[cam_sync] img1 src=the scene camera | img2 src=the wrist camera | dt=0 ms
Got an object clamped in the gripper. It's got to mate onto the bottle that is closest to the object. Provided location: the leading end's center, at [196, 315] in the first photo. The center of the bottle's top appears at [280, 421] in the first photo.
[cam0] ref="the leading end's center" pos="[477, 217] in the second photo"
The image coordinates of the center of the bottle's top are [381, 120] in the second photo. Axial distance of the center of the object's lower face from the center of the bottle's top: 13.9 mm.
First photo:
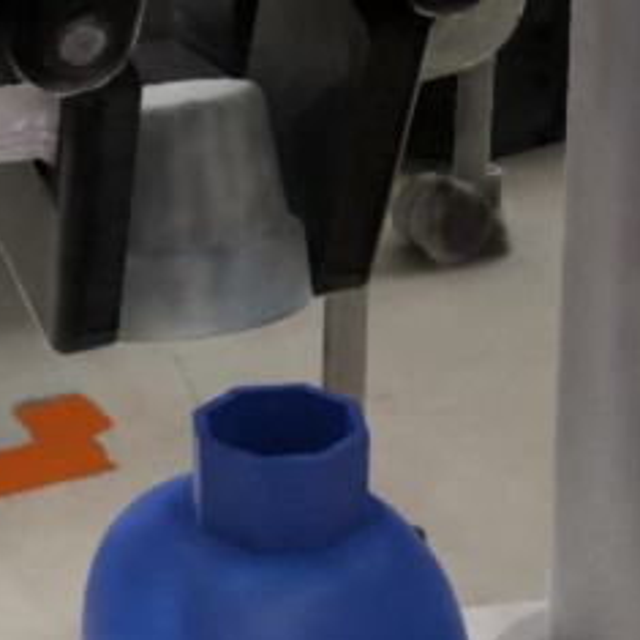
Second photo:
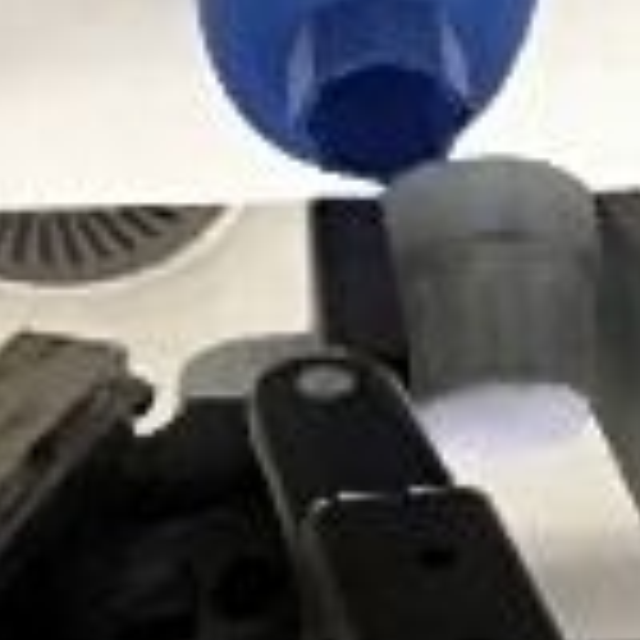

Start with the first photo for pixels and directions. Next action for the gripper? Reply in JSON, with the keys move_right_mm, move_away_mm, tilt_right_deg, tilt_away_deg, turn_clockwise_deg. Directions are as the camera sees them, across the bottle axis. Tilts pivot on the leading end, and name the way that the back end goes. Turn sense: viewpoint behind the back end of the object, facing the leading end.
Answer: {"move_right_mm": 9.0, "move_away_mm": 2.8, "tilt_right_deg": 7, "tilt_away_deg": -13, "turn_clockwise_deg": 0}
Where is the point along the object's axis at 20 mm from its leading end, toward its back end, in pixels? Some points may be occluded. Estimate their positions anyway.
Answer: [171, 127]
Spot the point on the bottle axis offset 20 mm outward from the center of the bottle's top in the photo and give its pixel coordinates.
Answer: [282, 250]
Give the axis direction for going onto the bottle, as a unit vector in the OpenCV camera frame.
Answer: [0.02, 0.89, 0.45]
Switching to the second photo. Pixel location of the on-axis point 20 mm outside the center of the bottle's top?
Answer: [391, 252]
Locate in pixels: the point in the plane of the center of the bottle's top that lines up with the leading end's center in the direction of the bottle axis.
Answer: [465, 128]
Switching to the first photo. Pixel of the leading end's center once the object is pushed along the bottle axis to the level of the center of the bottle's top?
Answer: [197, 433]
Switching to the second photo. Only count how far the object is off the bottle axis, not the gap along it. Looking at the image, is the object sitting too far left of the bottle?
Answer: No
